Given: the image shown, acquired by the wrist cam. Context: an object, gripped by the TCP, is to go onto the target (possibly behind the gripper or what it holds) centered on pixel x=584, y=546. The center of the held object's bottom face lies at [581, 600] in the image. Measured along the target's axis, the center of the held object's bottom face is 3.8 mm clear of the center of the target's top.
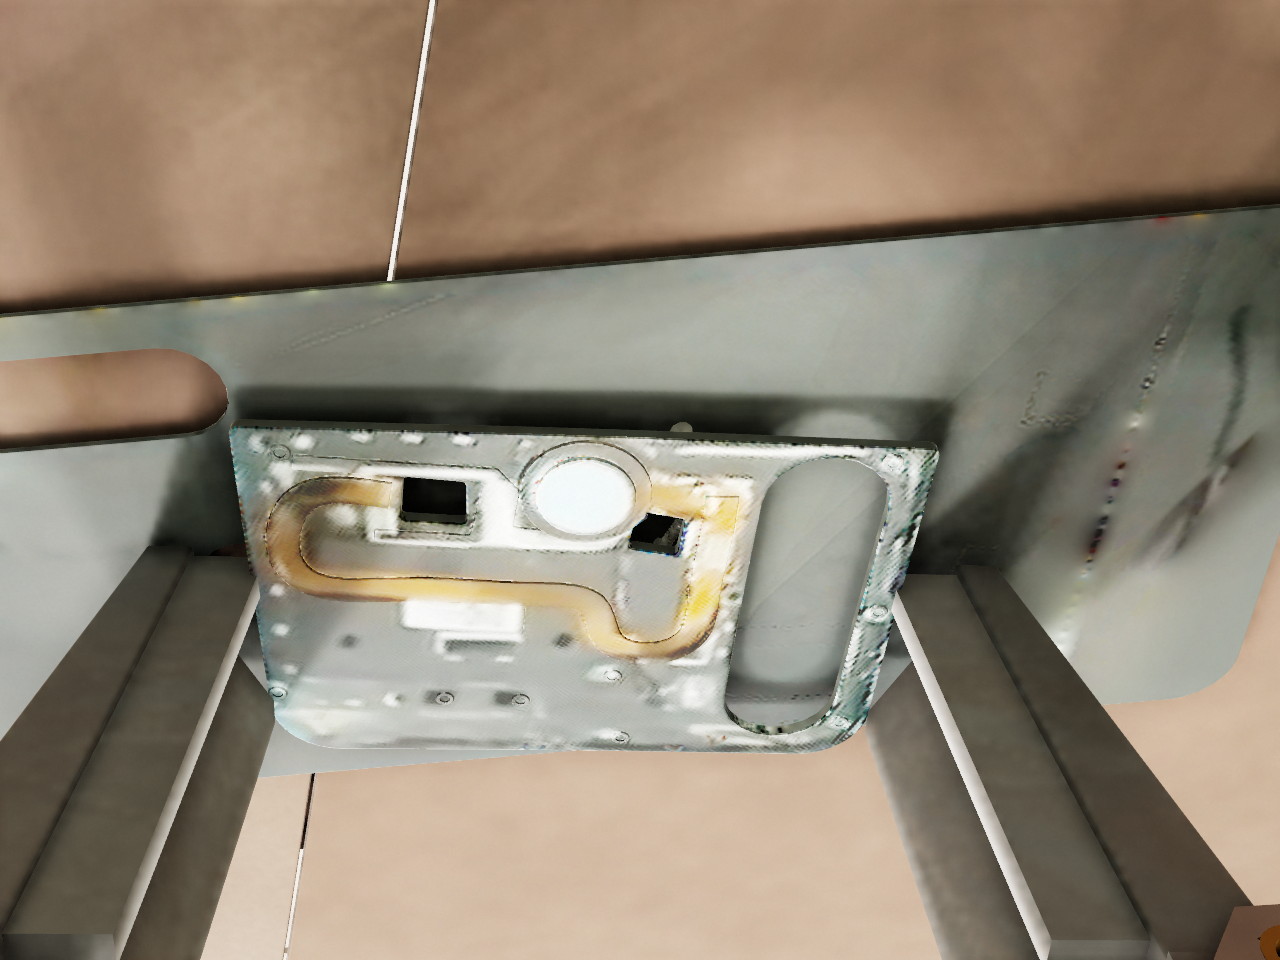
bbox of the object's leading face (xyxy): [229, 416, 939, 745]
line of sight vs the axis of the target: 44°
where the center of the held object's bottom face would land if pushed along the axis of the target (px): [580, 575]
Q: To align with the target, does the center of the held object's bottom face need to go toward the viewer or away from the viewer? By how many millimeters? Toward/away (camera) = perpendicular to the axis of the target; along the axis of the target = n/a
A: toward, 4 mm
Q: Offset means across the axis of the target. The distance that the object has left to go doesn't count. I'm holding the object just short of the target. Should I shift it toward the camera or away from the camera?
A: I should shift it toward the camera.
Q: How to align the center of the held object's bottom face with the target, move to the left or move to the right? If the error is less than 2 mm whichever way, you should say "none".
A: none
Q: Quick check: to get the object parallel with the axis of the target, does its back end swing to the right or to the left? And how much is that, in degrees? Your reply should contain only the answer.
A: right, 1°
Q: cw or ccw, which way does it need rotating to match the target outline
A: ccw
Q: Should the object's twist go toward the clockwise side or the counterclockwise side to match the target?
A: counterclockwise
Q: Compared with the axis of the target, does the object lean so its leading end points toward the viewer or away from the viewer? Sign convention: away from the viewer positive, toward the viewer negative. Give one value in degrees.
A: 1
